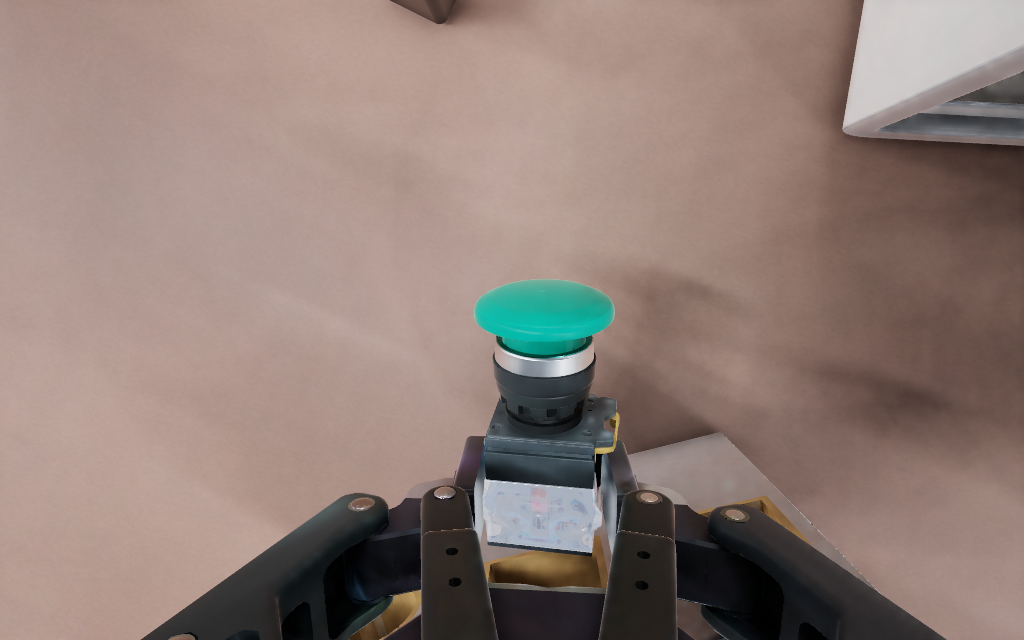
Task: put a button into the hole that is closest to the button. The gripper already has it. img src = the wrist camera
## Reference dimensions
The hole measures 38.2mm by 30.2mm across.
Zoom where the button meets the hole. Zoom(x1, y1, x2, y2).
zoom(280, 120, 800, 640)
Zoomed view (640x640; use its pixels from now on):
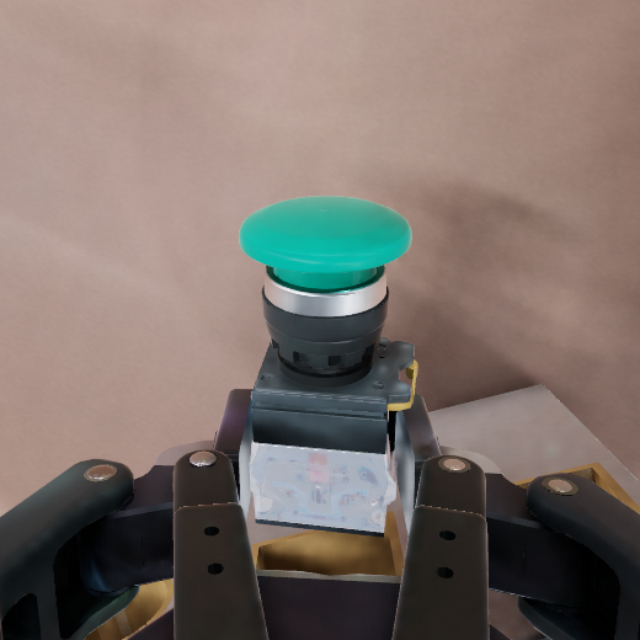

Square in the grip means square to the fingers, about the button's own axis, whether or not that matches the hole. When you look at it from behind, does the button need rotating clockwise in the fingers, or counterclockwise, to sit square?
counterclockwise

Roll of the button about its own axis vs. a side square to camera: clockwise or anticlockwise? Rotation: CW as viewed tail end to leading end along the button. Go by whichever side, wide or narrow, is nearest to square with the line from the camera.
Clockwise

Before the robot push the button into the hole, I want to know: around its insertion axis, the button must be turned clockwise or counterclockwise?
Counterclockwise

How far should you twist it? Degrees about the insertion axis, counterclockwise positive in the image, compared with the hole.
+8.7

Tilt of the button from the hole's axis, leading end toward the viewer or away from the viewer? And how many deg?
Away, 17.5°

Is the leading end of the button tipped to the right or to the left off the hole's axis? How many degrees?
Left, 12.4°

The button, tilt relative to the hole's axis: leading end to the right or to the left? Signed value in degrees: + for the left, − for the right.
12.4

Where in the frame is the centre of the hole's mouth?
[321, 561]

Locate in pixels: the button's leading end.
[325, 493]

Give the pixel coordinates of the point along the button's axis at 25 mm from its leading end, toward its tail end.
[325, 415]

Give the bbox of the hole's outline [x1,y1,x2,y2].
[248, 516, 397, 614]

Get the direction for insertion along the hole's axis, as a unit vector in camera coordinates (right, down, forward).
[0.27, 0.96, 0.10]

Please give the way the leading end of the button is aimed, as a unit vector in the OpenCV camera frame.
[0.02, 0.93, 0.38]

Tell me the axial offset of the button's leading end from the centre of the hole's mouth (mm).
17.9 mm

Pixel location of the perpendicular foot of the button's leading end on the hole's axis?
[303, 500]

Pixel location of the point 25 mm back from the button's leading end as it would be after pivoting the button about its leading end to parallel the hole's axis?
[299, 406]

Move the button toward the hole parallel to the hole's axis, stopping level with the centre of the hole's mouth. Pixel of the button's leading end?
[342, 554]
